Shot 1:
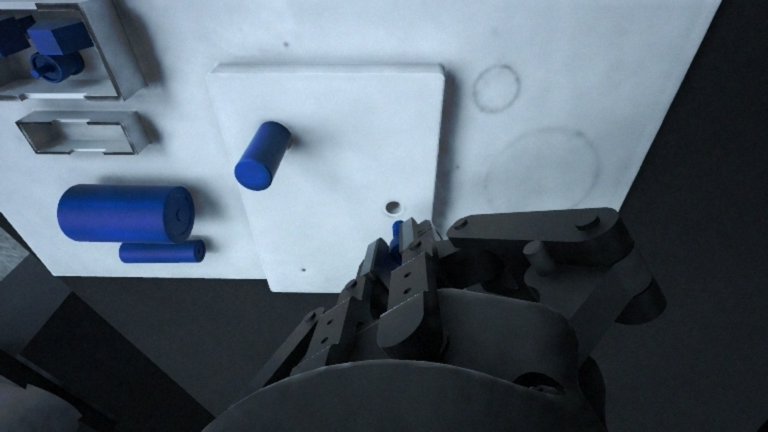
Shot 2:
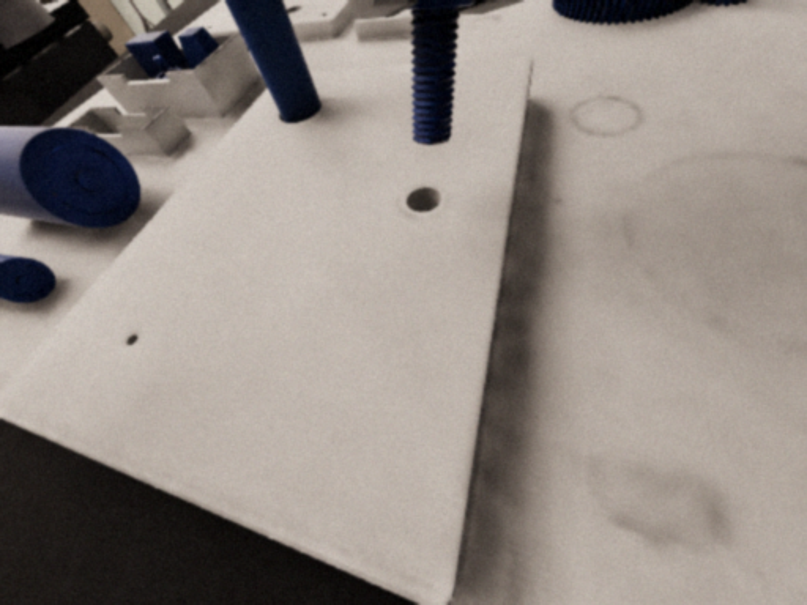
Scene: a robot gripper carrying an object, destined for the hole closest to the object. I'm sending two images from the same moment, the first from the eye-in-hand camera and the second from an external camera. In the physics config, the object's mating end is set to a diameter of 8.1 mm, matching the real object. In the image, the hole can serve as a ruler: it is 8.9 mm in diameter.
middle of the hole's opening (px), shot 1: (393, 208)
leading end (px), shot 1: (400, 227)
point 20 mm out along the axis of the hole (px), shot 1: (393, 231)
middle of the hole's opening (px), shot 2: (423, 199)
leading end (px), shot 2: (431, 138)
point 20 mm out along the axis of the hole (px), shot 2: (413, 121)
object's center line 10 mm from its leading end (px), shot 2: (433, 81)
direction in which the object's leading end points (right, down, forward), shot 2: [0.04, 0.68, 0.73]
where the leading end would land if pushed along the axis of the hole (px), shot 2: (436, 199)
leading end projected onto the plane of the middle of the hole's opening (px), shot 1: (399, 207)
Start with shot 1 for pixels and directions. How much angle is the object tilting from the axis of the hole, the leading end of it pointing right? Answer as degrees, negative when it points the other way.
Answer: -3
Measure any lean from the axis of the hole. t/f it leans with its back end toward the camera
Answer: true
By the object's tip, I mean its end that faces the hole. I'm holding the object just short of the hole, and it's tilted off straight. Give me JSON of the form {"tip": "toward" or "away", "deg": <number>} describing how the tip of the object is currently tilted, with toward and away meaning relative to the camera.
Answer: {"tip": "away", "deg": 14}
